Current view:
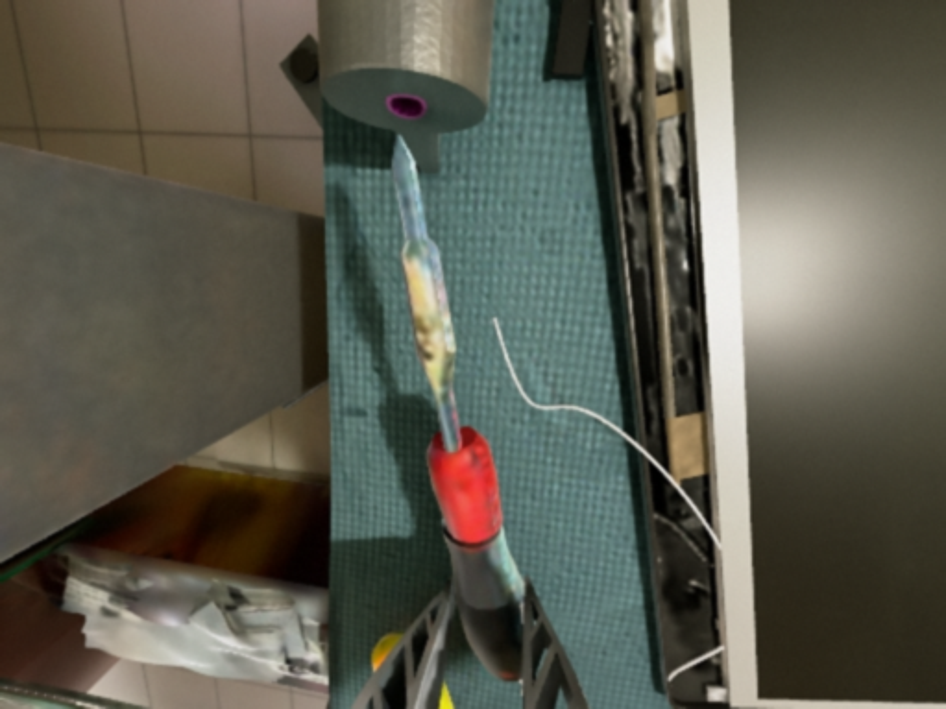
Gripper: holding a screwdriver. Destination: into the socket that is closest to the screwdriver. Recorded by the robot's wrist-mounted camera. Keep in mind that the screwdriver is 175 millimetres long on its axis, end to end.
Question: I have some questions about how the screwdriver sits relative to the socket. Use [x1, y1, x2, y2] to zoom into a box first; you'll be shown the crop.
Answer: [260, 40, 480, 260]
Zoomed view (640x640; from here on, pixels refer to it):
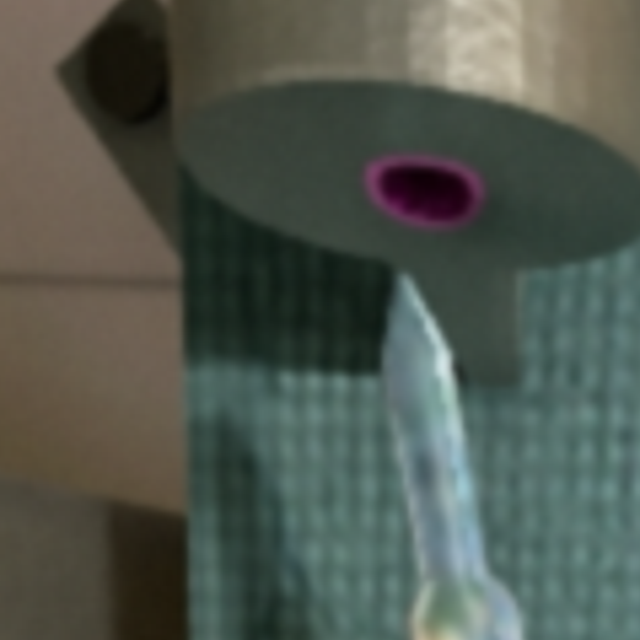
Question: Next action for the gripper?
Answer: Tilt the screwdriver's tail end 16 degrees left and 5 degrees toward the camera, pivoting on its leading end. Shift the screwdriver 1.8 mm right and 2.1 mm toward the camera. Then guide it straight in.
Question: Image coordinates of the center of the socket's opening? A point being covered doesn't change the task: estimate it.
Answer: (427, 194)
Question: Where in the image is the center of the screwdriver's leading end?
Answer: (398, 275)
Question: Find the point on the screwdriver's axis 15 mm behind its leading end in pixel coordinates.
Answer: (454, 508)
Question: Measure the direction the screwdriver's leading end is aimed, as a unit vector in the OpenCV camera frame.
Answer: [-0.19, -0.91, -0.37]
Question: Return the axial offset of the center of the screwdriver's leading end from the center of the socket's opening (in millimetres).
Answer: 4.4 mm
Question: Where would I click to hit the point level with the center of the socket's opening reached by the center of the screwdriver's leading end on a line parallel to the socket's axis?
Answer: (399, 202)
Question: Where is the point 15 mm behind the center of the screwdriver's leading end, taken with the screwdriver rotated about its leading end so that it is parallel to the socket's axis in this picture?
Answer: (397, 510)
